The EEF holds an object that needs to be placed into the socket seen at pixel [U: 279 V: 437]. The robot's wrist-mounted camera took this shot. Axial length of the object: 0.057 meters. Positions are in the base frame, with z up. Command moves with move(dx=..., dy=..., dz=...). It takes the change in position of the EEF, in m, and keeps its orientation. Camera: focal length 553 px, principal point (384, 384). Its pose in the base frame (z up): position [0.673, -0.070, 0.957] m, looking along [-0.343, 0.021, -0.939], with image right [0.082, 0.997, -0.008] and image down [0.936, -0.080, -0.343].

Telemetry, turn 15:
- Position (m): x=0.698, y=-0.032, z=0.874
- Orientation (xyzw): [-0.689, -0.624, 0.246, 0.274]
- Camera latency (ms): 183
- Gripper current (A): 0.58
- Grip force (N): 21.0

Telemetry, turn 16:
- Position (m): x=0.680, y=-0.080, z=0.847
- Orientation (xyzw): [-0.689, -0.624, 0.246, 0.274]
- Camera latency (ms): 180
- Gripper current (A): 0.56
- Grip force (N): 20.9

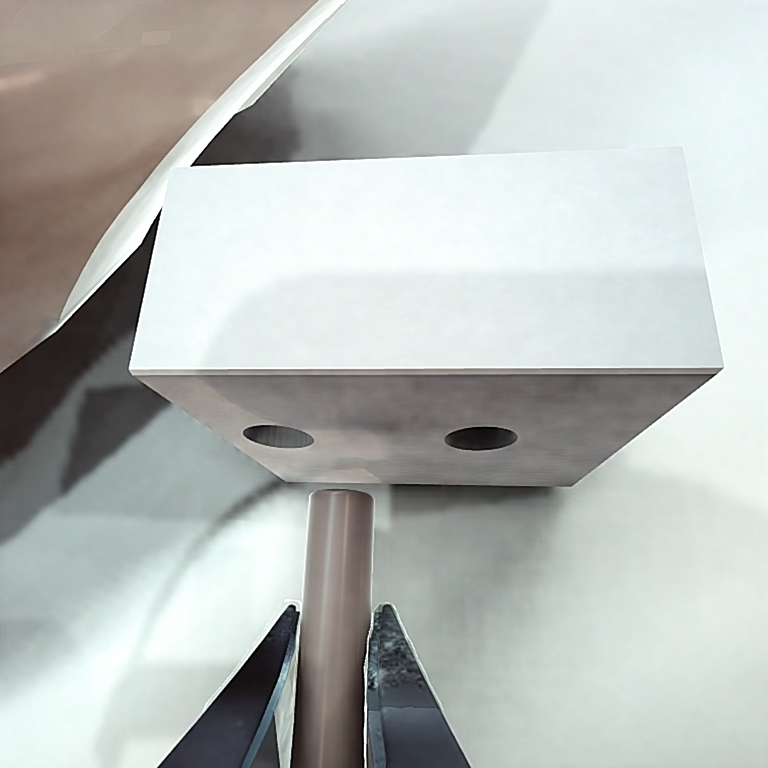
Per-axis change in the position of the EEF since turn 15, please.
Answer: x=-0.018, y=-0.048, z=-0.027
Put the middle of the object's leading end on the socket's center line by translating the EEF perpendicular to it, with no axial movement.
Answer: move(dx=-0.002, dy=-0.014, dz=-0.004)
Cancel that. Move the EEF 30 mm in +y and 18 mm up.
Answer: move(dx=0.000, dy=0.030, dz=0.018)
